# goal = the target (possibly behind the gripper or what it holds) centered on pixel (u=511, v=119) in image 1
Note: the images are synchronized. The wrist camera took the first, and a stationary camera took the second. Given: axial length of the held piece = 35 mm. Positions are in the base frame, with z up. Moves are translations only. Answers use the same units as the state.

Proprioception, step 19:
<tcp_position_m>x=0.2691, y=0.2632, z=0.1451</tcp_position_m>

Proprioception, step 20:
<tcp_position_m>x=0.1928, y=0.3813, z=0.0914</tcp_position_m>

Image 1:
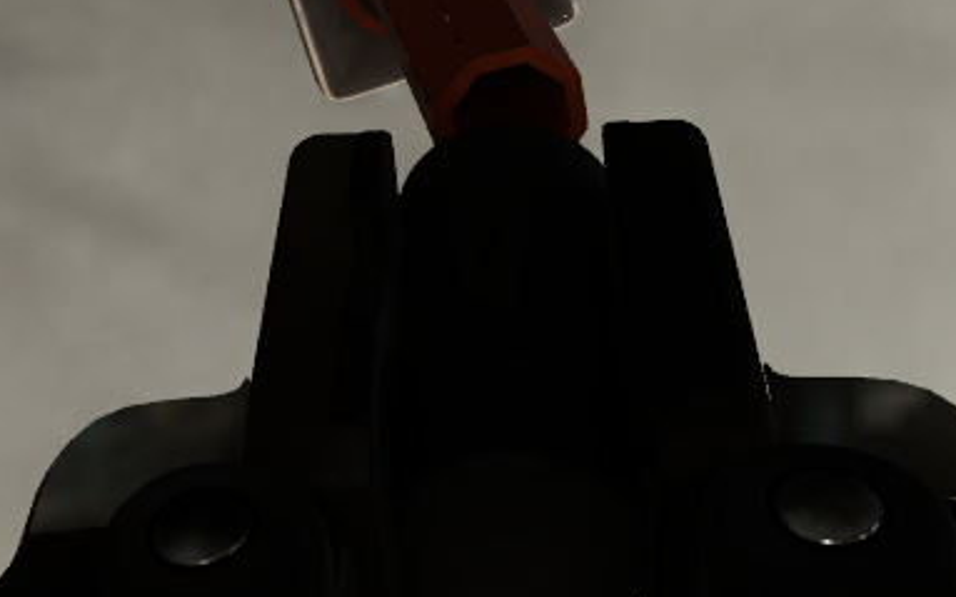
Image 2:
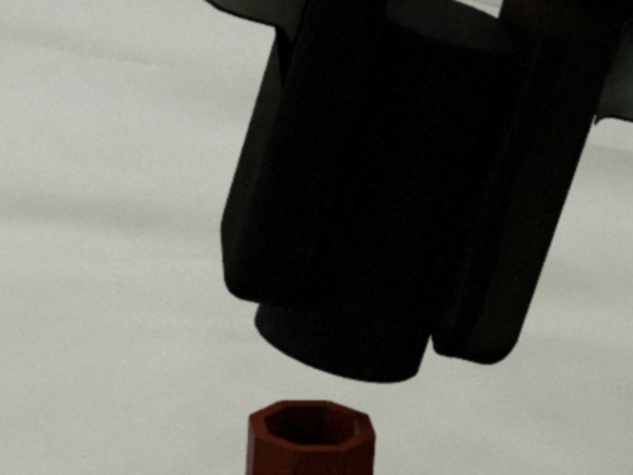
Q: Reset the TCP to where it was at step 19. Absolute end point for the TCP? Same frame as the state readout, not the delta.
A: x=0.2691, y=0.2632, z=0.1451
